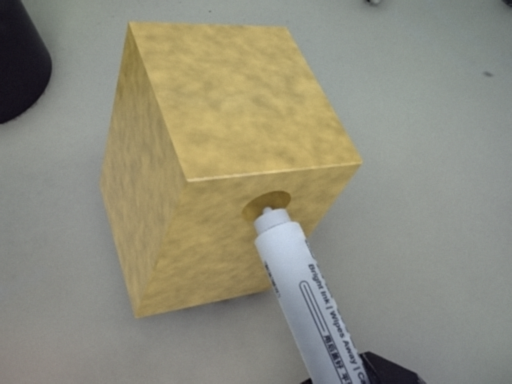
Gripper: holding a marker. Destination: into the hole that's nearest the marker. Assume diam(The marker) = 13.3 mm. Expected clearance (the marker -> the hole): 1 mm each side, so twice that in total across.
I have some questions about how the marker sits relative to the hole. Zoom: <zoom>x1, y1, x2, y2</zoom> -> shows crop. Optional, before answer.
<zoom>150, 114, 420, 384</zoom>
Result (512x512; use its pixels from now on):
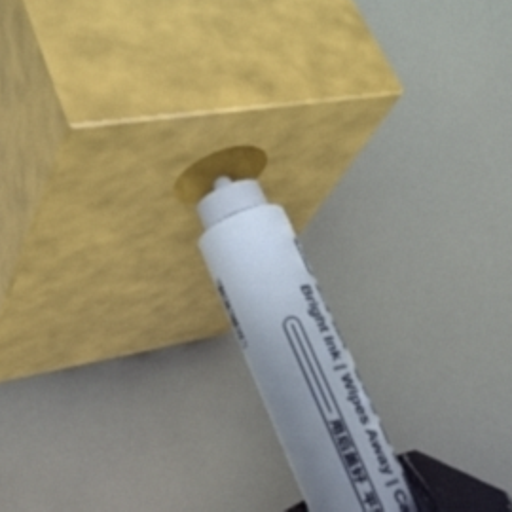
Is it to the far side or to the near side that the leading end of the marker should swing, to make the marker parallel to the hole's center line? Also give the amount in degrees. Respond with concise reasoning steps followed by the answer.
Leading end at (219,177)
30 mm back along its center line: (302,366)
If it were straight, that would be at (299,360)
The difference has a component of 7.9 px to the far side
At about 2.14 px/mm, that's 7.9 / 2.14 = 3.7 mm
Its tail end leans asin(3.7 / 30) = 7° that way, so its leading end points to the near side
Final answer: 7° to the far side
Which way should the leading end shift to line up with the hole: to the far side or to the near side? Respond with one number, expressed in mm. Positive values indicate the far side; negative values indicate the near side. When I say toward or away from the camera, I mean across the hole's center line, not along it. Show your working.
Leading end at (219,177), hole at (220,175)
Gap along the axis ≈ 2.4 mm
Pushed straight in, it lands at (213,164)
Its miss has a component of 12.9 px to the near side
Scale that way ≈ 3.08 px/mm
Offset = 12.9 / 3.08 = 4.2 mm
Final answer: 4.2
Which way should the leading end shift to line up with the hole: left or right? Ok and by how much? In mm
0.3 mm right
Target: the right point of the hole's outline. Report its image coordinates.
(266,155)
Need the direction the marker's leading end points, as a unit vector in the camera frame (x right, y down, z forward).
[-0.37, -0.85, 0.37]
